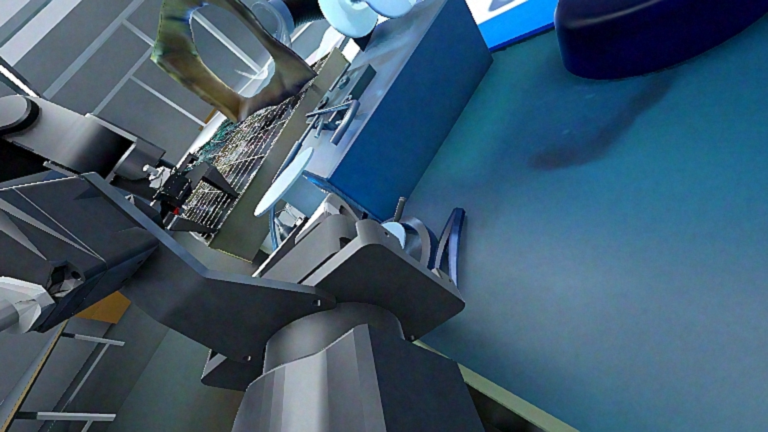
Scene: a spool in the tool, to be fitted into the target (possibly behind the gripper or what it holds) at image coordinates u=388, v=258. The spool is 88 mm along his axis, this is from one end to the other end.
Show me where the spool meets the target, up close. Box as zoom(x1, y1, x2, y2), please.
zoom(240, 150, 480, 390)
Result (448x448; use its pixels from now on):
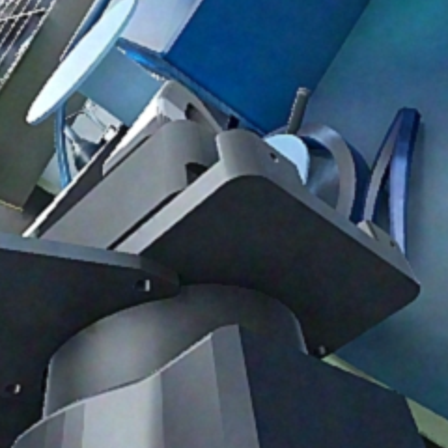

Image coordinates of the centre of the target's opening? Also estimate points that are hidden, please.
[276, 203]

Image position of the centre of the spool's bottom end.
[257, 190]

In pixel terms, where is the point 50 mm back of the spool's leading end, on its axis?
[167, 120]

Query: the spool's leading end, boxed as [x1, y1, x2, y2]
[210, 136, 309, 251]

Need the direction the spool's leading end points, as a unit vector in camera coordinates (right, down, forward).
[0.67, 0.58, 0.46]

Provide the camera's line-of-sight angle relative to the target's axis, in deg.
47°

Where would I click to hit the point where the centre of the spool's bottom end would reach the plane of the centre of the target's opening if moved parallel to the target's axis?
[268, 197]

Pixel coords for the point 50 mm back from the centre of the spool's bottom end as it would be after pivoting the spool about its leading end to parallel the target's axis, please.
[167, 135]

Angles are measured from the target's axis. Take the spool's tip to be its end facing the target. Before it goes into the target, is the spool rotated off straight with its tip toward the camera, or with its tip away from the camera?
It's rotated with its tip toward the camera.

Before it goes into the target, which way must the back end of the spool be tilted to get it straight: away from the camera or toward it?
The back end must be tilted 9° toward the camera.

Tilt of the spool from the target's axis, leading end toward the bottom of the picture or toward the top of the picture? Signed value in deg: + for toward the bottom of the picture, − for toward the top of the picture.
5

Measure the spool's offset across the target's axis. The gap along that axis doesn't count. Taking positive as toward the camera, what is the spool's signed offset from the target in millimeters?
-5.8 mm

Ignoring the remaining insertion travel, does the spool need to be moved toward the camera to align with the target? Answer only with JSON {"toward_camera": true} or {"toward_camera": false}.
{"toward_camera": true}

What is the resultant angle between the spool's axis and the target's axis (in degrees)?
10°
